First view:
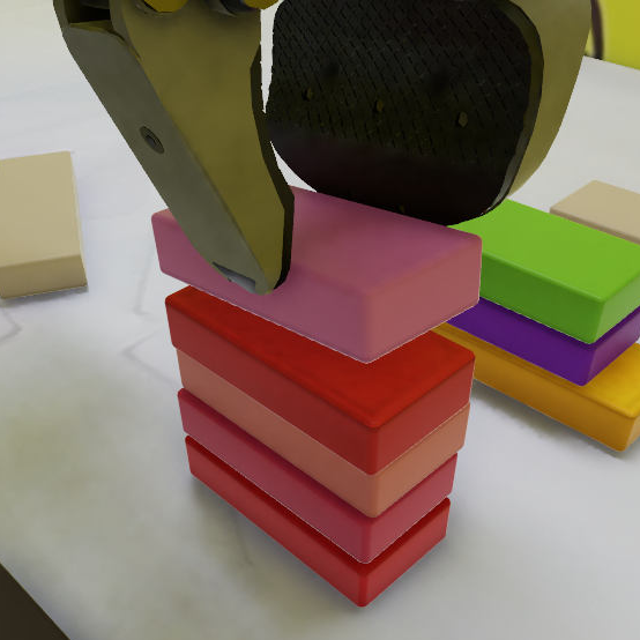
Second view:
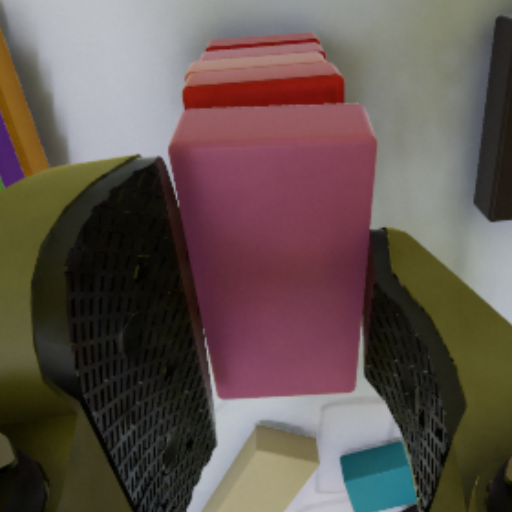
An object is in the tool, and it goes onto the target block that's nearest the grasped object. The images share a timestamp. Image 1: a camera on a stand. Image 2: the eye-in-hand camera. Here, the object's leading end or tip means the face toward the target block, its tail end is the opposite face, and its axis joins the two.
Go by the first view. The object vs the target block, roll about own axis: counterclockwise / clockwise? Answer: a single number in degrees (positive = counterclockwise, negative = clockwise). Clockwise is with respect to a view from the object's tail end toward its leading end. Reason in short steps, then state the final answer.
Across its leading end, its midline runs from (248, 314) to (360, 263)
Matched to the target block, that would run from (249, 315) to (358, 263)
So it's rolled about 2° clockwise
So: -2

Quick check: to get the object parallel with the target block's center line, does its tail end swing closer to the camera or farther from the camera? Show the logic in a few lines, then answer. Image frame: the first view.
If it were straight, the object would be seen about 58° from end-on
It's seen about 66° from end-on
Its tail end leans 66 - 58 = 8° farther from the camera, so its leading end points closer to the camera
So: closer

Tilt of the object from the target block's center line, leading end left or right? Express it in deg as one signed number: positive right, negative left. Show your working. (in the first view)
Leading end at (307, 287)
10 mm back along its center line: (303, 237)
If it were straight, that would be at (305, 240)
The difference has a component of 2.4 px left
At about 5.45 px/mm, that's 2.4 / 5.45 = 0.4 mm
Its tail end leans asin(0.4 / 10) = 2° that way, so its leading end points right
So: 2

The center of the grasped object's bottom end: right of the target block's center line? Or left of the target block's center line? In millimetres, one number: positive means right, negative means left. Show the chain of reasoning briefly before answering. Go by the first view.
Leading end at (307, 287), target block at (310, 322)
Gap along the axis ≈ 7.7 mm
Pushed straight on, it lands at (308, 321)
Its miss has a component of 2.7 px left
Scale that way ≈ 5.05 px/mm
Offset = 2.7 / 5.05 = 0.5 mm
So: -0.5

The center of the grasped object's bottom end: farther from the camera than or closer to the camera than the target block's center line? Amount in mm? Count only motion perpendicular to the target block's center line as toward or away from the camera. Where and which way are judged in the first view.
farther, 0.3 mm

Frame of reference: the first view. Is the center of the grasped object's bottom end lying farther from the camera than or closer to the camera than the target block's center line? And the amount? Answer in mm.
farther, 0.3 mm

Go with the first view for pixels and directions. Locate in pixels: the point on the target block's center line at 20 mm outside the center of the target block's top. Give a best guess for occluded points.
(308, 229)

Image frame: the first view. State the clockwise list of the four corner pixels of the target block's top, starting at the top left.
(159, 296), (264, 244), (482, 351), (374, 429)

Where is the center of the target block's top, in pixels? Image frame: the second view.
(277, 226)

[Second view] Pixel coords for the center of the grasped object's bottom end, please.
(280, 249)

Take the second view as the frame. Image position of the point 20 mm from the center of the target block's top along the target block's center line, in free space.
(283, 286)

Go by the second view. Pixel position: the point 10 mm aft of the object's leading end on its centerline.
(281, 286)

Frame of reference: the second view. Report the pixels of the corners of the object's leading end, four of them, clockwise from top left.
(179, 106), (365, 100), (348, 345), (222, 352)

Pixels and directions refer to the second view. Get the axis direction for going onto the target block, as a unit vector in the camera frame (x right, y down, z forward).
[-0.10, -0.48, 0.87]

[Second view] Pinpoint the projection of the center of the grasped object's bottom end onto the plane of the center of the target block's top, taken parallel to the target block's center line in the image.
(278, 229)

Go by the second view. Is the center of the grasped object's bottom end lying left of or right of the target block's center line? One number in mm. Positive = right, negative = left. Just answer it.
0.2

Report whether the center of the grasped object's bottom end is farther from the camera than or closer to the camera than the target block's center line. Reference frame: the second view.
farther
